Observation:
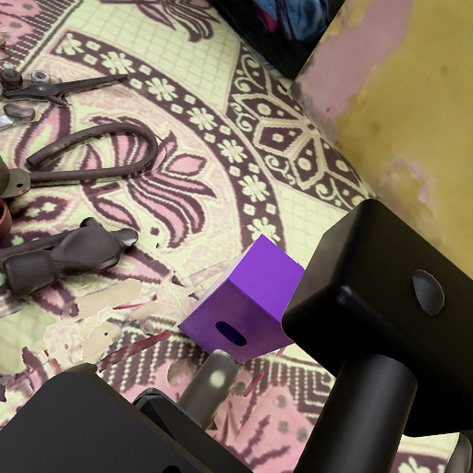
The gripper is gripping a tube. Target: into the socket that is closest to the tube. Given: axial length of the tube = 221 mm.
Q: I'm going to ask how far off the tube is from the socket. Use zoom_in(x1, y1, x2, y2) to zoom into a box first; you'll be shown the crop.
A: zoom_in(140, 270, 300, 430)
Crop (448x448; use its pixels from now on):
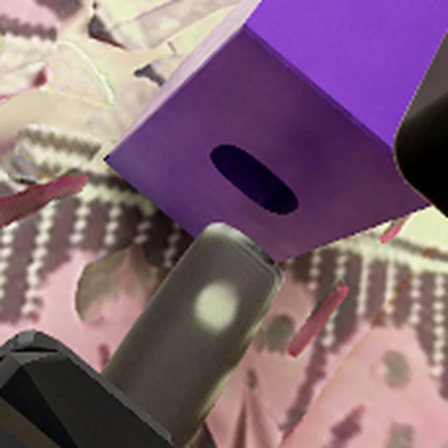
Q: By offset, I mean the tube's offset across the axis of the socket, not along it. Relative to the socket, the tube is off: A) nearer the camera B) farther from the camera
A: B
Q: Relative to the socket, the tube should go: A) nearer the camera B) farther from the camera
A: A
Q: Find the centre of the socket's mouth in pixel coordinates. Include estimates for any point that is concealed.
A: [253, 179]
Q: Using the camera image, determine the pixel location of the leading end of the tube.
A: [246, 250]
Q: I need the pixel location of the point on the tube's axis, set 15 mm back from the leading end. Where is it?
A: [203, 317]
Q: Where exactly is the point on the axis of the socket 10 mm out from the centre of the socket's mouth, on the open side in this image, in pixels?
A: [226, 220]
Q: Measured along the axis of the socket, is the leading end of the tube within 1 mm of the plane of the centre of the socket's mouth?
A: No
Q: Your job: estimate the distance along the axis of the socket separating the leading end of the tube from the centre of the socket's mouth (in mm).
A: 11 mm
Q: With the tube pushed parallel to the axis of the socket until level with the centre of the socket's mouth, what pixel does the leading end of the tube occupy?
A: [276, 203]
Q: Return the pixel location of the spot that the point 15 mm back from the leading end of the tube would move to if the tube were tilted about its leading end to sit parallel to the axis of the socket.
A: [203, 317]
